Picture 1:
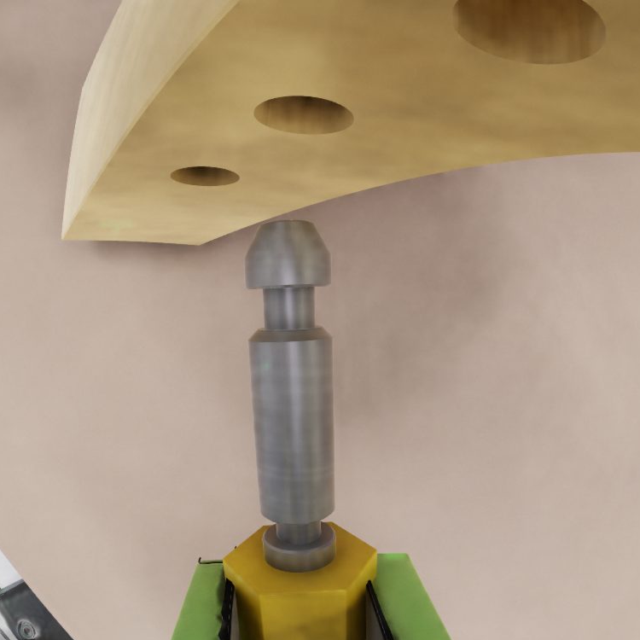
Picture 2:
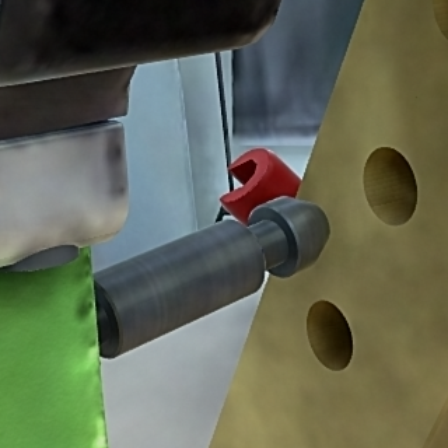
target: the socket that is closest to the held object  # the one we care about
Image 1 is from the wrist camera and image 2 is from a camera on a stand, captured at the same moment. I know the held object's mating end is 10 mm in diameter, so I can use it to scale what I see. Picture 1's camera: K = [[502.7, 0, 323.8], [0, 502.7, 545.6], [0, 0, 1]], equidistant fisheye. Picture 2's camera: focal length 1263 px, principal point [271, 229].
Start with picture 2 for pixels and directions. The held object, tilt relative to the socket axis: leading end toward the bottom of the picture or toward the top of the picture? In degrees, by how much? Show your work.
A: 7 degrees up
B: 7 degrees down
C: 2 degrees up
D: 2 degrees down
Leading end at [314, 223]
30 mm back along its center line: [136, 300]
If it were straight, that would be at [117, 272]
The difference has a component of 31.5 px toward the bottom of the picture
At about 8.46 px/mm, that's 31.5 / 8.46 = 3.7 mm
Its tail end leans asin(3.7 / 30) = 7° that way, so its leading end points toward the top of the picture
Answer: A

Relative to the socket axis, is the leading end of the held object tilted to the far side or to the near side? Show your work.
If it were straight, the held object would be seen about 53° from end-on
It's seen about 49° from end-on
Its tail end leans 53 - 49 = 4° to the near side, so its leading end points to the far side
Answer: Far side

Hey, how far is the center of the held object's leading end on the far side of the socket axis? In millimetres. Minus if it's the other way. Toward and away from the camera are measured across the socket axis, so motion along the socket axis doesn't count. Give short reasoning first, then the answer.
Picture 2: leading end at [314, 223], socket at [389, 186]
Picture 1: leading end at [286, 222], socket at [303, 116]
Let g be the gap along the axis, d the offset away from picture 2's camera, and s the offset downward in picture 2
s ≈ 2.5 mm
In picture 2 it looks 10.8 mm out along the axis: 0.76 g + 0.65 d - 0.01 s = 10.8
In picture 1 it looks -0.7 mm across the axis (right is positive): -0.95 d + 0.31 s = -0.7
Solving: g = 12.9 mm, d = 1.6 mm
Answer: 1.6

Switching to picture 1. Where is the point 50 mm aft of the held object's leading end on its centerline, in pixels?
[302, 594]

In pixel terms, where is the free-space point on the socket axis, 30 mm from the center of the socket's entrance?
[281, 367]

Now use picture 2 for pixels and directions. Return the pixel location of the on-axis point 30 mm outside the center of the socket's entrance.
[209, 229]

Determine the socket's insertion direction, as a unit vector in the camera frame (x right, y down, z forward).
[0.80, -0.20, 0.57]

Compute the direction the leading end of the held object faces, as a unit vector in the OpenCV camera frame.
[0.72, -0.30, 0.63]

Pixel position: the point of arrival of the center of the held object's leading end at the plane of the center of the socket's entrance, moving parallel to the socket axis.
[386, 205]

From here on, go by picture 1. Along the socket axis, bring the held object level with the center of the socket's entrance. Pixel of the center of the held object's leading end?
[296, 125]

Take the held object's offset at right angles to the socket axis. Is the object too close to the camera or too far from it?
Too far

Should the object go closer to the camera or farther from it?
Closer
